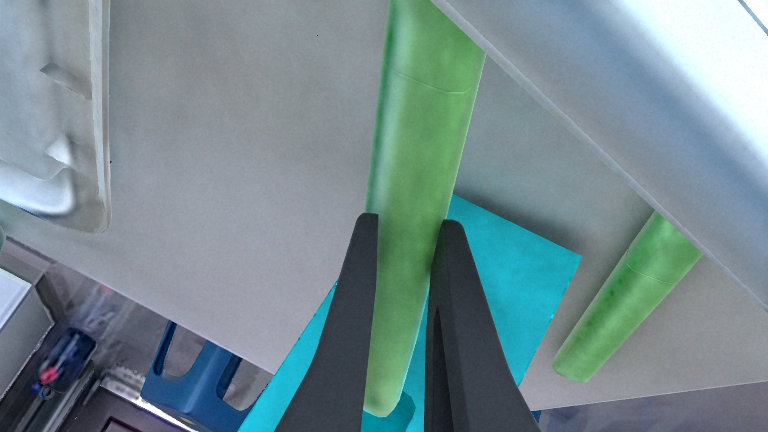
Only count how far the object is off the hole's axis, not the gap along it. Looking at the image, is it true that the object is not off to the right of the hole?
Yes
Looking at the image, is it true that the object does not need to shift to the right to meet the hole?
No
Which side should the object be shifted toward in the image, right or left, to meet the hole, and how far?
Right, 2 mm
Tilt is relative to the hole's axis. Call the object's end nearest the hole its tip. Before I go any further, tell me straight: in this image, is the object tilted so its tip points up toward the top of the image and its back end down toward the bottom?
No
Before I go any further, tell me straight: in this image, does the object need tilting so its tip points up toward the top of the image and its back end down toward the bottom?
Yes
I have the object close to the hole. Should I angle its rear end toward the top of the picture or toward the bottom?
Bottom
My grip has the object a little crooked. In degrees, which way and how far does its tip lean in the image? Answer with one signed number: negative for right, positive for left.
6°
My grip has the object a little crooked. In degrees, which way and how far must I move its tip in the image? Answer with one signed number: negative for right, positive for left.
-6°
